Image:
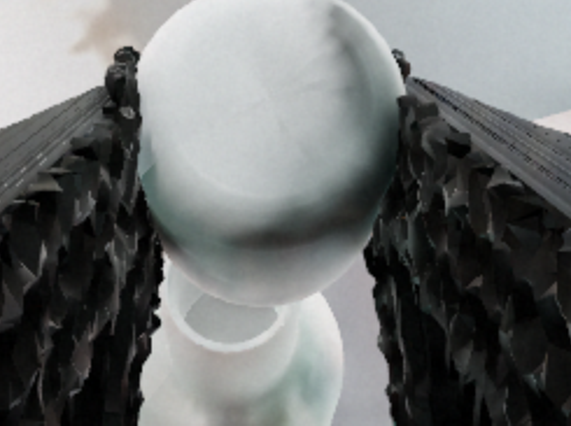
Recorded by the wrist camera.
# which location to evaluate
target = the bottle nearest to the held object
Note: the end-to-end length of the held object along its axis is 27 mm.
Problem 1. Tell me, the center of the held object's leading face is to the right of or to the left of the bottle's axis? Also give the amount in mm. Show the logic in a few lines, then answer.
Lower end at (264, 185), bottle at (231, 283)
Gap along the axis ≈ 39.1 mm
Pushed straight on, it lands at (257, 299)
Its miss has a component of 26.4 px to the right
Scale that way ≈ 7.78 px/mm
Offset = 26.4 / 7.78 = 3.4 mm
Answer: 3.4 mm right

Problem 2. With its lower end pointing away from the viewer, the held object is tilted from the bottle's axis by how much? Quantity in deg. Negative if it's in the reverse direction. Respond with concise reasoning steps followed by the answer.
If it were straight, the held object would be seen about 21° from end-on
It's seen about 15° from end-on
Its top leans 21 - 15 = 6° toward the viewer, so its lower end points away from the viewer
Answer: 6

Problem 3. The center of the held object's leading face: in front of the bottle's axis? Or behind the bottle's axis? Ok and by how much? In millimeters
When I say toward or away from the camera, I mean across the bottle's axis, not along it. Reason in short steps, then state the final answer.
Lower end at (264, 185), bottle at (231, 283)
Gap along the axis ≈ 39.1 mm
Pushed straight on, it lands at (257, 299)
Its miss has a component of 15.6 px toward the viewer
Scale that way ≈ 7.91 px/mm
Offset = 15.6 / 7.91 = 2.0 mm
Answer: 2.0 mm in front

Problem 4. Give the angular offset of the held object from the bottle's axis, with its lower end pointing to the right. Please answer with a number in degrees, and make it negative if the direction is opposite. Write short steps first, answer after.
Lower end at (264, 185)
20 mm back along its center line: (267, 124)
If it were straight, that would be at (269, 100)
The difference has a component of 1.8 px to the left
At about 11.44 px/mm, that's 1.8 / 11.44 = 0.2 mm
Its top leans asin(0.2 / 20) = 1° that way, so its lower end points to the right
Answer: 1

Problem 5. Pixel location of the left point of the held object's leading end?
(147, 184)

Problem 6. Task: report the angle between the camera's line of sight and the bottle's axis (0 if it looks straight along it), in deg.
17
